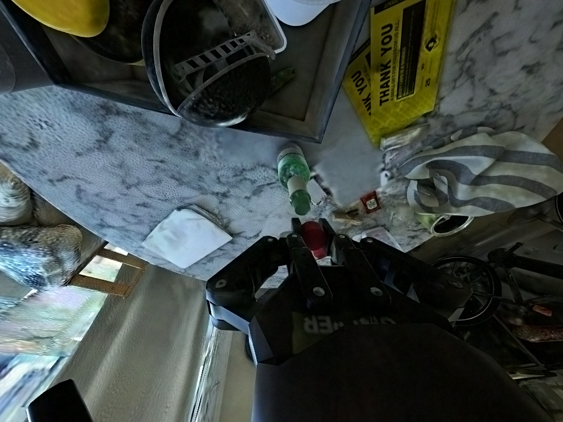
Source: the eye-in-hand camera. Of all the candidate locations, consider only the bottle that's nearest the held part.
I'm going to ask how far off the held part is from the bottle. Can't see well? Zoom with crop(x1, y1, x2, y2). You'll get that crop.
crop(250, 150, 350, 250)
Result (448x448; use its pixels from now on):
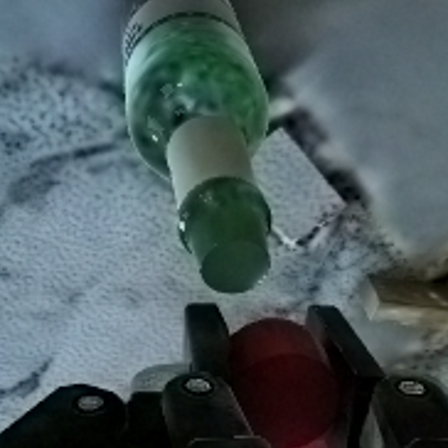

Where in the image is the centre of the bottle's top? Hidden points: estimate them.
(235, 267)

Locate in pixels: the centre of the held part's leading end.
(269, 364)

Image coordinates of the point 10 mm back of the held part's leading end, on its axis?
(277, 391)

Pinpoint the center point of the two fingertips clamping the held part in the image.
(257, 341)

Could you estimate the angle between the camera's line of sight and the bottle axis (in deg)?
39

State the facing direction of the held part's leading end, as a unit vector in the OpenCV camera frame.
[0.00, -0.43, 0.90]

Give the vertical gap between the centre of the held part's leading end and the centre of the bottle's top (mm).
34.4

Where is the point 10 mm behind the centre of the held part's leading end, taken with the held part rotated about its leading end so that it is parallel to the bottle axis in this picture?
(278, 399)

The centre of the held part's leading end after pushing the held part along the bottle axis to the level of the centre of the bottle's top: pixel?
(244, 266)

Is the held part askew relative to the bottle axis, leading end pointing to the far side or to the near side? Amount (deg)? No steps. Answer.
13° to the far side

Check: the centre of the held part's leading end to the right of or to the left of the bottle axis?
right

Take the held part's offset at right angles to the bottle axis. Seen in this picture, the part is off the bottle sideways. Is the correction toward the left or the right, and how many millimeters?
Toward the left, 2.4 mm

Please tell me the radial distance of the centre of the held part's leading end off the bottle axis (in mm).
2.4
